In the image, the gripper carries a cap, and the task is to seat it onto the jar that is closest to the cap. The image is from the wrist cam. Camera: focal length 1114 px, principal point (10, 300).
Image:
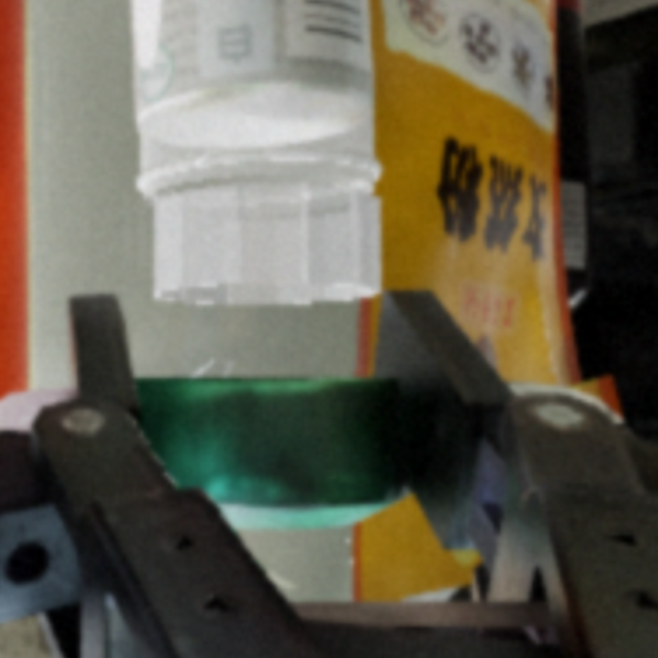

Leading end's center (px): (252, 378)
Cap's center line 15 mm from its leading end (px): (254, 482)
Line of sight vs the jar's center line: 84°
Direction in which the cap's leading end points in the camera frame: [-0.01, -1.00, 0.06]
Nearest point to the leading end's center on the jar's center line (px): (264, 380)
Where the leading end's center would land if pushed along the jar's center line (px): (250, 284)
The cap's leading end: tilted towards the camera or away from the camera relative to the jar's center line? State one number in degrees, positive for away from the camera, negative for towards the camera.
-2
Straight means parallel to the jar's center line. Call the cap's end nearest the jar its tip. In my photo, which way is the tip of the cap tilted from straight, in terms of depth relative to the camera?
Toward the camera
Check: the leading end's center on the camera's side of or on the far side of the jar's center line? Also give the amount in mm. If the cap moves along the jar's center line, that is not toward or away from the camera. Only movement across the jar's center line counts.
Hard to tell from this view: probably between 35.0 mm to the camera's side and 11.0 mm to the camera's side. I'd look again from closer, or from another side.
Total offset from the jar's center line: 16.7 mm
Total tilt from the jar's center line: 2°
